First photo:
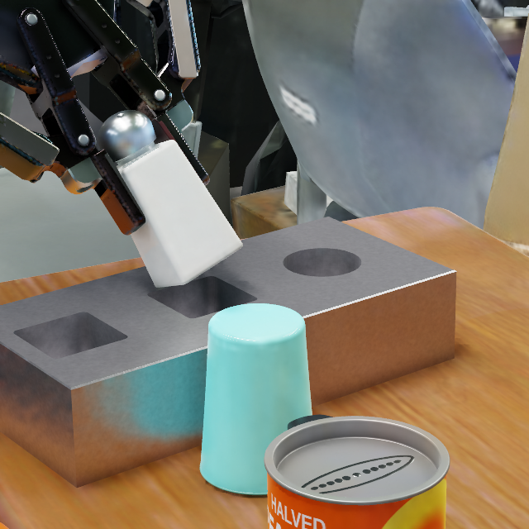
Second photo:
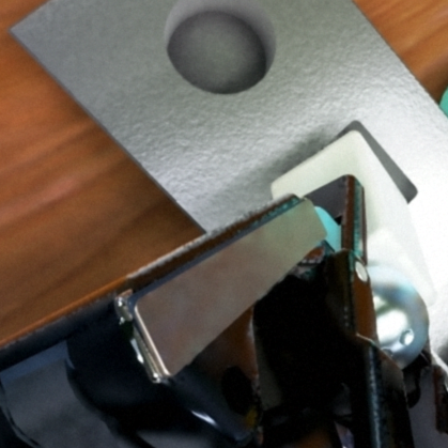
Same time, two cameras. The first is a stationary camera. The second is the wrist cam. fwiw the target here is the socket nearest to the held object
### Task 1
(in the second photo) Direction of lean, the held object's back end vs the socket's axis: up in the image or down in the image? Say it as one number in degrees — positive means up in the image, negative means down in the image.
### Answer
-28
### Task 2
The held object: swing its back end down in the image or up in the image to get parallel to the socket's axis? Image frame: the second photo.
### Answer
up
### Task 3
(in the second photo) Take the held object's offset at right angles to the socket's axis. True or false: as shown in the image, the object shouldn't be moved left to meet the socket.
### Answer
True
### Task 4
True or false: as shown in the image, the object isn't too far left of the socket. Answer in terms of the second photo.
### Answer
False
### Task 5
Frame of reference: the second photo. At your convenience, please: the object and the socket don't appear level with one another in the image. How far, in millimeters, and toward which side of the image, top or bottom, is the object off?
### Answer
Toward the bottom, 2 mm
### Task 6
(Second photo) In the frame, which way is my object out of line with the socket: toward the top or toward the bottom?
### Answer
bottom
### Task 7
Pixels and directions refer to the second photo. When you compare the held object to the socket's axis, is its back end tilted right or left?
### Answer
left
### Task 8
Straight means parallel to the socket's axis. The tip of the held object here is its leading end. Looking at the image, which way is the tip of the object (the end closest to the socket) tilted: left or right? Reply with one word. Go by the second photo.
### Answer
right
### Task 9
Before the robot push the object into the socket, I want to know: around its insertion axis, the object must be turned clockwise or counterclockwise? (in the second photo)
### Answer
Counterclockwise
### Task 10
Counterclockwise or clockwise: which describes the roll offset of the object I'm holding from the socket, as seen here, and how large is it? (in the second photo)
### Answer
Clockwise, 4°.
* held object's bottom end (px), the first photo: (199, 267)
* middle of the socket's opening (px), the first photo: (202, 296)
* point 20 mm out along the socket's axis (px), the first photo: (200, 255)
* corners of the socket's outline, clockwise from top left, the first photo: (145, 294), (212, 275), (259, 299), (191, 319)
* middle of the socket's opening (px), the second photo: (353, 189)
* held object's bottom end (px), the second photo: (340, 193)
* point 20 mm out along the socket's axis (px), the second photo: (370, 187)
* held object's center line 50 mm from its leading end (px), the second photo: (363, 279)
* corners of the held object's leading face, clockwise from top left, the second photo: (267, 183), (355, 126), (408, 202), (325, 253)
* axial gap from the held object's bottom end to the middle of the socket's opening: 11 mm
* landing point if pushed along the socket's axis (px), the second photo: (332, 194)
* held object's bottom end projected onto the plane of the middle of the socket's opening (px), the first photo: (200, 289)
